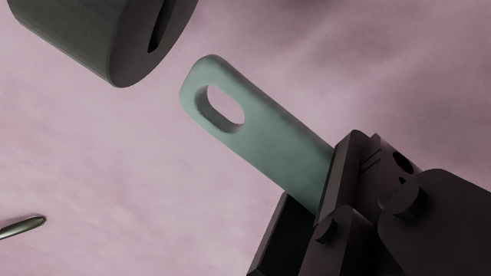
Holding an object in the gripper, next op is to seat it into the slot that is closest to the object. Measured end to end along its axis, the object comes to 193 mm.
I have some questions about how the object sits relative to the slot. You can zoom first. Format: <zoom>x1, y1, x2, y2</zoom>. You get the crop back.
<zoom>110, 0, 380, 270</zoom>
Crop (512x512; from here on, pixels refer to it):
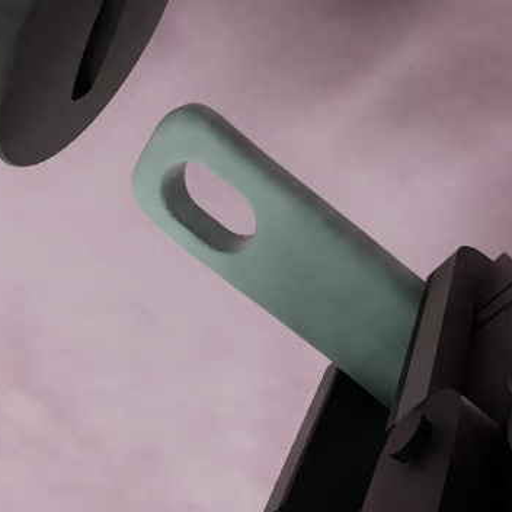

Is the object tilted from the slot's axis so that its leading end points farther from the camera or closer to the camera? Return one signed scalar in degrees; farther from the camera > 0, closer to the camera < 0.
7.8

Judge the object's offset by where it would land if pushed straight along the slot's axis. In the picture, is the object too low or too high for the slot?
It's too low in the picture.

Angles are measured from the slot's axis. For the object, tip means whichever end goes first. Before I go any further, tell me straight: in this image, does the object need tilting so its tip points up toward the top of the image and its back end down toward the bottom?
No

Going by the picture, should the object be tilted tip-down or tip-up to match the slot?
tip-down

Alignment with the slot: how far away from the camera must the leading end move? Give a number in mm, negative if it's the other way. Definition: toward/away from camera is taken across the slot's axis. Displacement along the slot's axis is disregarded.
-3.0

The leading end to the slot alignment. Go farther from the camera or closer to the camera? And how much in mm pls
closer, 3.0 mm
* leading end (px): (150, 146)
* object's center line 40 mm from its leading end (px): (346, 302)
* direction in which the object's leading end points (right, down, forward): [-0.78, -0.62, 0.08]
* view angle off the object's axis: 71.6°
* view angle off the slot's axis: 71.2°
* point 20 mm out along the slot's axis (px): (210, 111)

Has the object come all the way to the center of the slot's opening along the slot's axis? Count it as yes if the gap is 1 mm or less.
no
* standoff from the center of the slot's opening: 14.5 mm
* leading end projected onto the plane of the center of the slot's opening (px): (73, 94)
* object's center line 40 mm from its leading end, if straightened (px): (354, 284)
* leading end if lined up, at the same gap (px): (180, 91)
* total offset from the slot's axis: 10.3 mm
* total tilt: 8.7°
